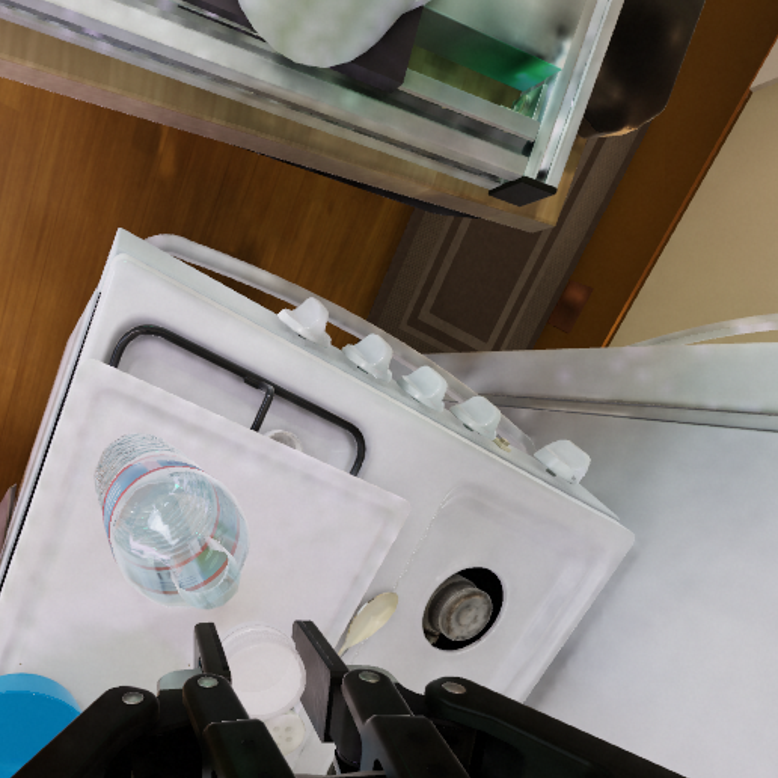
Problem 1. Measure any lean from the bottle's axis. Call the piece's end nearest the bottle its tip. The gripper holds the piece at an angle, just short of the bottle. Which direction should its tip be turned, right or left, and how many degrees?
Left, 10 degrees
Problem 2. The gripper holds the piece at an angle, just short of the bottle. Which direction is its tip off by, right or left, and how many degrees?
Right, 10 degrees
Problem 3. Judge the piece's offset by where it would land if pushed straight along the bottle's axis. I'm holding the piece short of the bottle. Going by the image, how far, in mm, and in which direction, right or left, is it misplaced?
5.2 mm, right
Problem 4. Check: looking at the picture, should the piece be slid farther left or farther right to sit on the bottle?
Farther left
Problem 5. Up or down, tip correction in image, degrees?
Up 4°
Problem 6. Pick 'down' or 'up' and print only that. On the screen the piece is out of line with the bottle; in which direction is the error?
down
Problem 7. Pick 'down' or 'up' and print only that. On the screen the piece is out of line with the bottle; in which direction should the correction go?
up
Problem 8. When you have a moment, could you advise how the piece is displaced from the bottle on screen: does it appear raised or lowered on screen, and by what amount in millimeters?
Lowered, 14.1 mm
